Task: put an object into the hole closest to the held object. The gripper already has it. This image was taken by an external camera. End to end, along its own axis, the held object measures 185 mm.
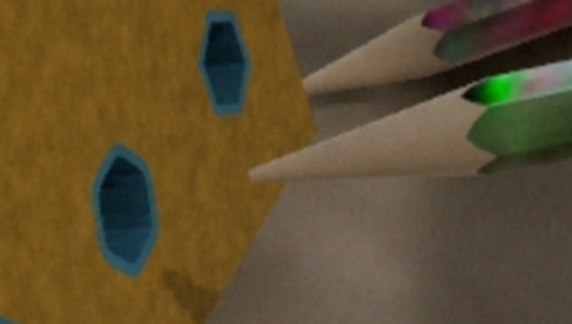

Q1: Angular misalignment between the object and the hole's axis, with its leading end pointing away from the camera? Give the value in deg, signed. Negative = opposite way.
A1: -11

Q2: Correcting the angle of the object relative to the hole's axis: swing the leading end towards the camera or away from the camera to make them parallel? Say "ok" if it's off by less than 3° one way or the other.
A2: Away

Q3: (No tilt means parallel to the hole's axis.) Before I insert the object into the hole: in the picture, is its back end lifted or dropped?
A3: Lifted

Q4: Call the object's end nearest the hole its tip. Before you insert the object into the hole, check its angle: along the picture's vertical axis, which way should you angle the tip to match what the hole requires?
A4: Up

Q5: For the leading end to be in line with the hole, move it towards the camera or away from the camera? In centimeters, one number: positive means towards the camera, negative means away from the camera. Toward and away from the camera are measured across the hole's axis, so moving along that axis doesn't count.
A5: -0.5

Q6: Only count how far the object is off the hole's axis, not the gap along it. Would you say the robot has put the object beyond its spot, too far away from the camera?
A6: No

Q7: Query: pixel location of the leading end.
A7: (250, 176)

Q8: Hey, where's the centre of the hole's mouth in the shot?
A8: (125, 210)

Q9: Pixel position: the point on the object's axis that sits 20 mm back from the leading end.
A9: (497, 125)

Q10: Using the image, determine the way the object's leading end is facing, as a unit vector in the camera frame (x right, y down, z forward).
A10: [-0.91, 0.16, 0.39]

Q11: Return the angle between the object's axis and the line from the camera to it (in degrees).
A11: 76°

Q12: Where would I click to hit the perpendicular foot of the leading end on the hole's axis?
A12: (275, 199)

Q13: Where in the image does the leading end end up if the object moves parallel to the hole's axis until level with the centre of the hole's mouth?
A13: (98, 188)
